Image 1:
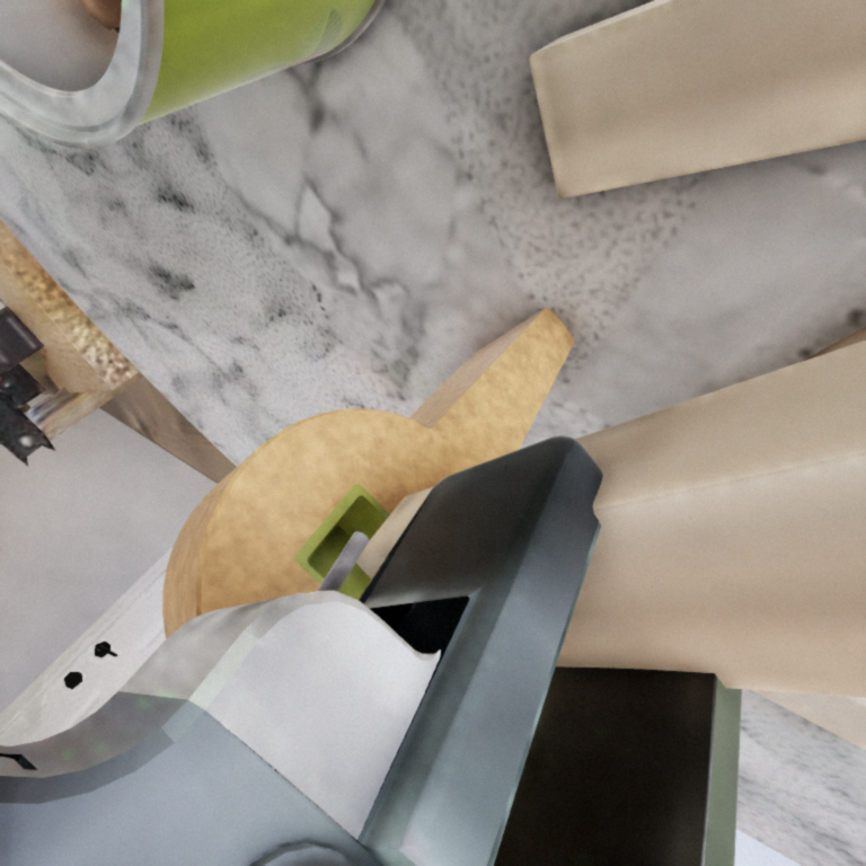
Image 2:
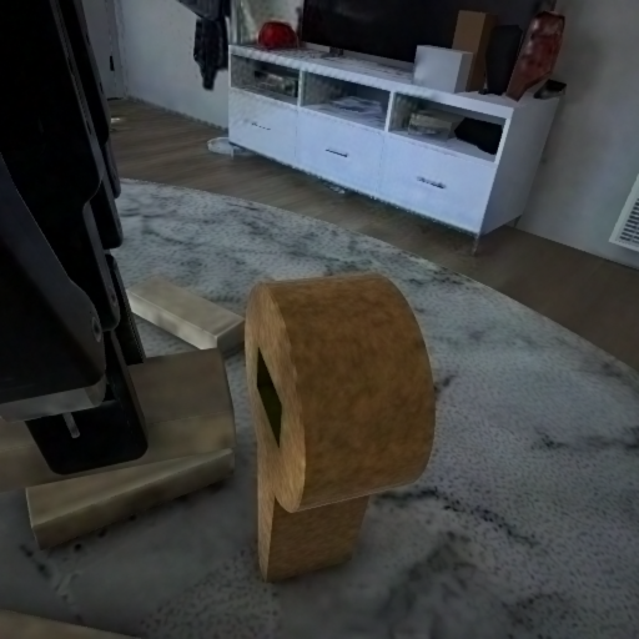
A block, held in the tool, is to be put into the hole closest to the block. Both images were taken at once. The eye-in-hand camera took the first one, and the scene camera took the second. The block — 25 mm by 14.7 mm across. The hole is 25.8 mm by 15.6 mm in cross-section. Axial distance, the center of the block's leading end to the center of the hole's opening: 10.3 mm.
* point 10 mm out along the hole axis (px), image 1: [415, 571]
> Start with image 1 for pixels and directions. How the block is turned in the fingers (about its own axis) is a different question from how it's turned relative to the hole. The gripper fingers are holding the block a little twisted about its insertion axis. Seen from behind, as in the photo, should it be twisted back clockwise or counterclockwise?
Counterclockwise
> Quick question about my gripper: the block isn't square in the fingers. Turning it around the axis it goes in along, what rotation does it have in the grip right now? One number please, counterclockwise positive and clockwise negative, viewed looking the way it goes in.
-2.3°
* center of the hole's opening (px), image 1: [386, 575]
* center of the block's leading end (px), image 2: [229, 394]
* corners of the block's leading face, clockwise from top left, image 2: [221, 345], [234, 409], [237, 447], [224, 382]
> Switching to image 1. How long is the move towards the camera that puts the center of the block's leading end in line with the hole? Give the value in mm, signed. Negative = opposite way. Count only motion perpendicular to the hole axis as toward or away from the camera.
2
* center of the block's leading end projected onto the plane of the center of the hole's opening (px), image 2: [265, 389]
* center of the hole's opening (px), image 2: [268, 395]
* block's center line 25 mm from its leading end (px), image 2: [133, 411]
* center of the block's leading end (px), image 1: [428, 581]
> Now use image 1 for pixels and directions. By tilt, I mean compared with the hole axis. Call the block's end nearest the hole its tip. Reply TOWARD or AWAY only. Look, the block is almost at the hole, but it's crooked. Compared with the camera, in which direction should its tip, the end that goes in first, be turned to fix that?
AWAY
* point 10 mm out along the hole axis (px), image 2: [231, 400]
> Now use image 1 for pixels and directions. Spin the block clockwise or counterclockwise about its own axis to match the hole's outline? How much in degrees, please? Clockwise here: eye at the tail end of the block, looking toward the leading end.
2.8 degrees counterclockwise
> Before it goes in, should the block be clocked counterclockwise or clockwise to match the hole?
counterclockwise
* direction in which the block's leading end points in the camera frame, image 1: [-0.61, 0.28, 0.74]
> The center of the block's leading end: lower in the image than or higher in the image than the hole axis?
lower
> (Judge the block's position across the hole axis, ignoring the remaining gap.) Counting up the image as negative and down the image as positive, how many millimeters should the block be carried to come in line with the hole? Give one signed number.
-2 mm
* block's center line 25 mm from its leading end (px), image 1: [546, 566]
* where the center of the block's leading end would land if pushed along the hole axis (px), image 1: [397, 584]
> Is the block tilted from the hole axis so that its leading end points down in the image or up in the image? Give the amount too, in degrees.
0.6 degrees down
